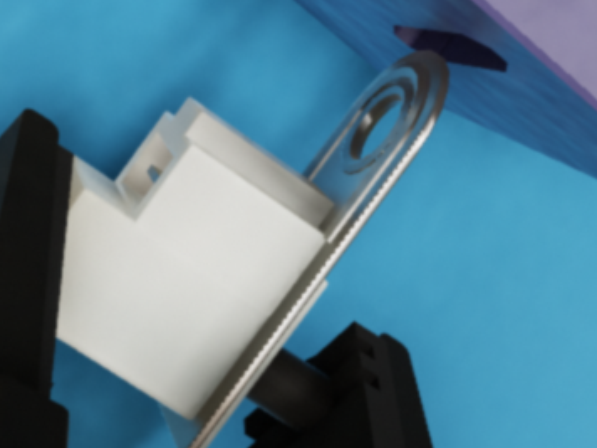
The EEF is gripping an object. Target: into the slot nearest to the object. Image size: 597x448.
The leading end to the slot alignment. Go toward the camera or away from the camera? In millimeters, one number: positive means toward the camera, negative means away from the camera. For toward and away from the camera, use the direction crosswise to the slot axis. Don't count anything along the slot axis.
3
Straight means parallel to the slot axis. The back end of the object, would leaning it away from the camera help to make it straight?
No
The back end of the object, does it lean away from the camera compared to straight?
Yes
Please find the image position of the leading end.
(437, 54)
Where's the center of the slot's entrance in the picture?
(446, 47)
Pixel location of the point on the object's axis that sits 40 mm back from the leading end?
(173, 412)
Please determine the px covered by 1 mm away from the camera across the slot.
2.4
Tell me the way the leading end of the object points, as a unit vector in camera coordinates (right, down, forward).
[0.59, -0.81, -0.07]
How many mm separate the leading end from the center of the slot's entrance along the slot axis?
0 mm
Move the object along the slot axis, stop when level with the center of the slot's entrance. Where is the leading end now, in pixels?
(440, 50)
